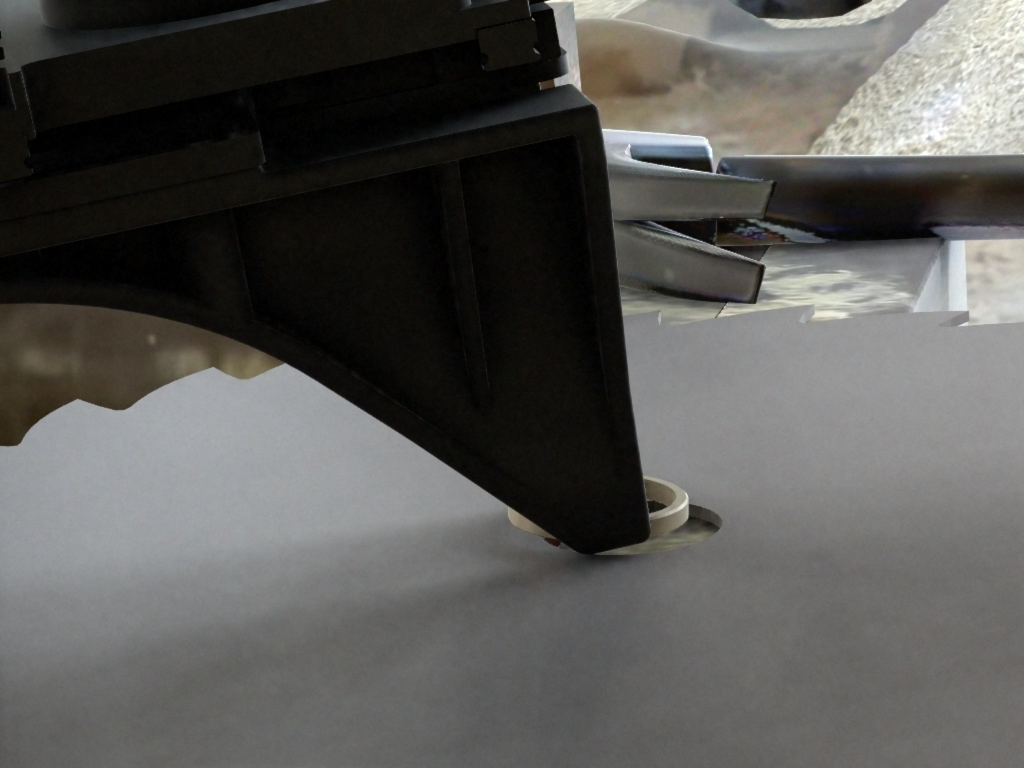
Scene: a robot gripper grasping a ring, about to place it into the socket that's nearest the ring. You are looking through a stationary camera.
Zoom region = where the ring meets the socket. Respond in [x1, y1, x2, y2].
[380, 310, 790, 720]
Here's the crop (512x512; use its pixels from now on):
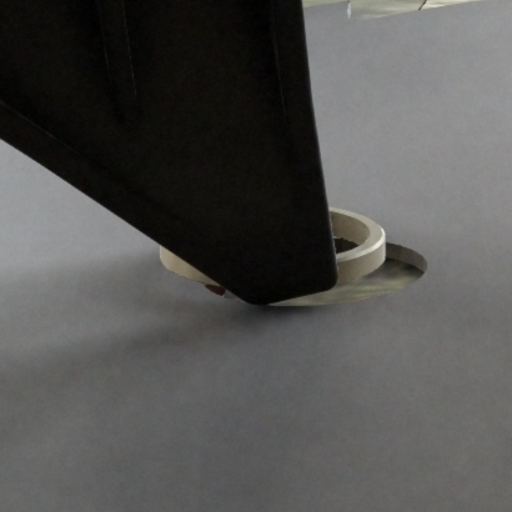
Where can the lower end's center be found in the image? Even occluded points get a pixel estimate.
(272, 257)
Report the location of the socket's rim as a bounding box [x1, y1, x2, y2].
[201, 238, 426, 306]
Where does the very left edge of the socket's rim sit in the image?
(200, 278)
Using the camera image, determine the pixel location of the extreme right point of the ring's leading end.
(385, 256)
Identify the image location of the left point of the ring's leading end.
(160, 258)
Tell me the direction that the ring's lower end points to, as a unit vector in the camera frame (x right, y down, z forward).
[0.01, 0.97, 0.25]
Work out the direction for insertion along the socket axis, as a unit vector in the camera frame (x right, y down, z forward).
[0.07, 0.97, 0.25]
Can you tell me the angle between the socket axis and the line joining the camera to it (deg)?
73
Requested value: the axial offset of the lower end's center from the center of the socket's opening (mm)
1.6
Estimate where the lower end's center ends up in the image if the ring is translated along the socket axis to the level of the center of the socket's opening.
(273, 268)
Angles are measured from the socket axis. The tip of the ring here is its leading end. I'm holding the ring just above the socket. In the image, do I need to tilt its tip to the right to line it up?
Yes
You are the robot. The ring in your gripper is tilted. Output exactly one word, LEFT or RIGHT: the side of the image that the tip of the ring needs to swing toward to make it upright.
RIGHT
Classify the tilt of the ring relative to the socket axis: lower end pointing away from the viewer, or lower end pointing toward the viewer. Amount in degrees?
0°
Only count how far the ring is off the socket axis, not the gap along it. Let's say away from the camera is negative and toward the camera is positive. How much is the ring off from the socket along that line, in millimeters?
-2.4 mm
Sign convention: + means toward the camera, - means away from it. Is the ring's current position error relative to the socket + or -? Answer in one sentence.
The error is -.
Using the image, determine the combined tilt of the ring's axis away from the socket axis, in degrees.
3
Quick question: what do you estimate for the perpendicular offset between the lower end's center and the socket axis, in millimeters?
6.0
